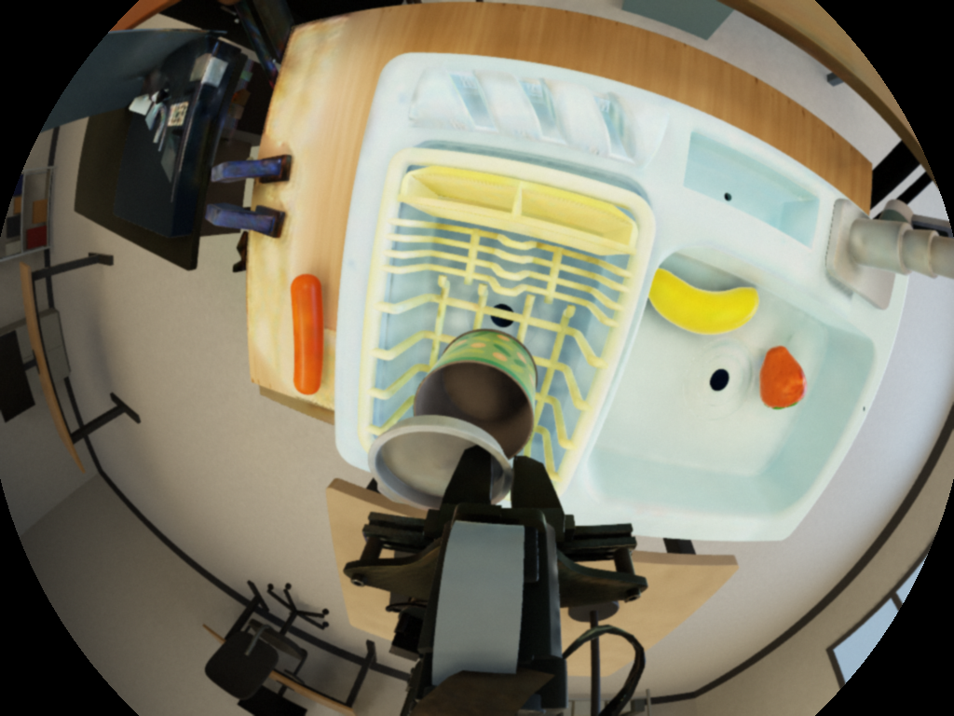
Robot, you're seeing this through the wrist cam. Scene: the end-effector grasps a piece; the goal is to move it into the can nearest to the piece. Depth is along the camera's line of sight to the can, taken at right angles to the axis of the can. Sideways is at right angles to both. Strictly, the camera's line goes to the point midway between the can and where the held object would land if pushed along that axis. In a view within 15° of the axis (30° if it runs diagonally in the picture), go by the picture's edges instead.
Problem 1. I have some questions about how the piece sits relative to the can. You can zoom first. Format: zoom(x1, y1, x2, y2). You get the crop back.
zoom(330, 260, 620, 550)
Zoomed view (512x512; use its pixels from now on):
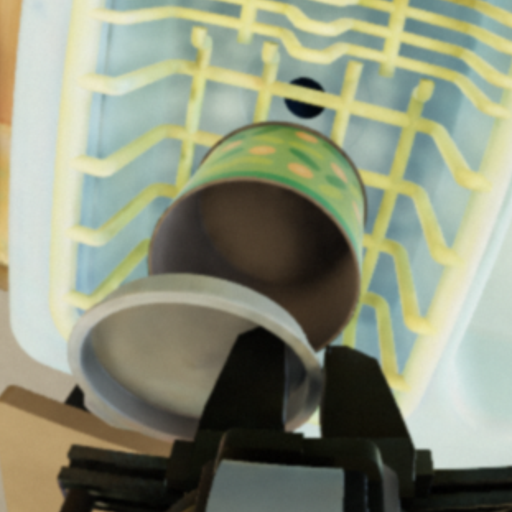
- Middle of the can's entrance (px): [251, 278]
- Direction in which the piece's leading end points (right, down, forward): [0.08, -0.55, 0.83]
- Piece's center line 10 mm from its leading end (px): [192, 383]
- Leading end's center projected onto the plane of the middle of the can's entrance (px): [221, 301]
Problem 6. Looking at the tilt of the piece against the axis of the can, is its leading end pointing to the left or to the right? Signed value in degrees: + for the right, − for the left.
-9
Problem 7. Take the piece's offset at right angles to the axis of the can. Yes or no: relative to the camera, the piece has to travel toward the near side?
Yes
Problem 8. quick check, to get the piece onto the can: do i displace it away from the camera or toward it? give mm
toward the camera, 11.4 mm
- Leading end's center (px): [198, 353]
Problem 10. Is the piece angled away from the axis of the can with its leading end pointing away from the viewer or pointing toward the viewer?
Toward
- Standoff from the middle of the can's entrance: 26.6 mm
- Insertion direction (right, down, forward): [0.17, -0.33, 0.93]
